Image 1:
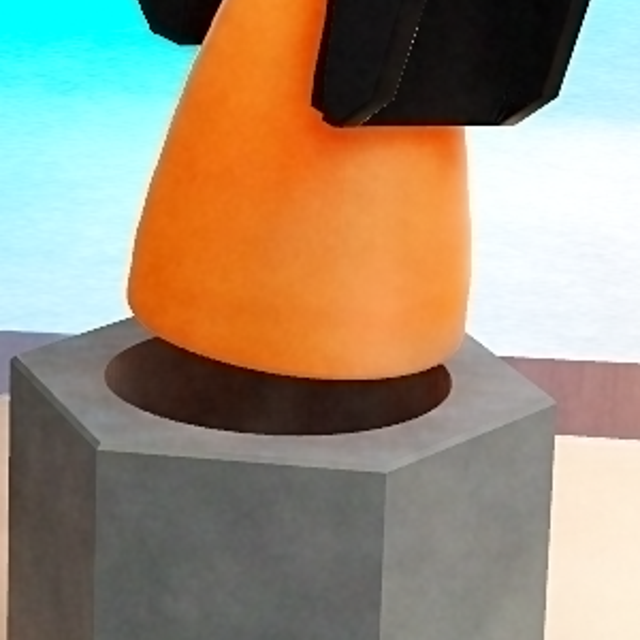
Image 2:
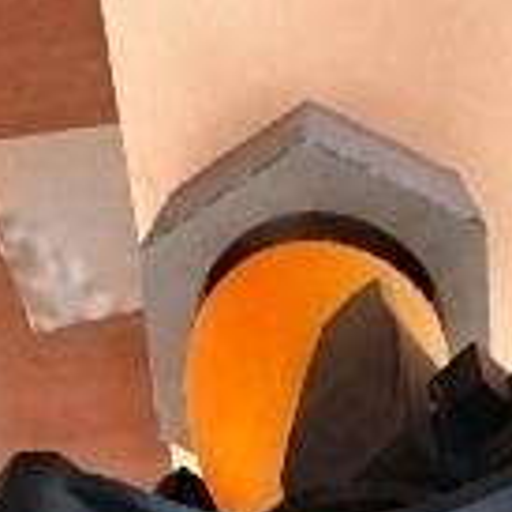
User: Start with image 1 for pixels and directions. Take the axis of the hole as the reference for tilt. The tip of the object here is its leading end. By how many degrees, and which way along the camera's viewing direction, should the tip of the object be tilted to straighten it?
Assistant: 2° toward the camera

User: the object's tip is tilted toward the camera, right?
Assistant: no

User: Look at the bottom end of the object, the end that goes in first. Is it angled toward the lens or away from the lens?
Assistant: away

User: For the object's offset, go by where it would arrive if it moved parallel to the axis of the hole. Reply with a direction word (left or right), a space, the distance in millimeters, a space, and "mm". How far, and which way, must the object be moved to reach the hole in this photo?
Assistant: left 1.4 mm

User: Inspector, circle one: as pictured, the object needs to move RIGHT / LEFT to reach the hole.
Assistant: Left

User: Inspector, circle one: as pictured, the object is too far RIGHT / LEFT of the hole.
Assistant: Right

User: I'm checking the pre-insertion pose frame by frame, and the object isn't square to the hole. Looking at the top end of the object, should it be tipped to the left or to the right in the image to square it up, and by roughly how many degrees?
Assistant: To the left, about 5°
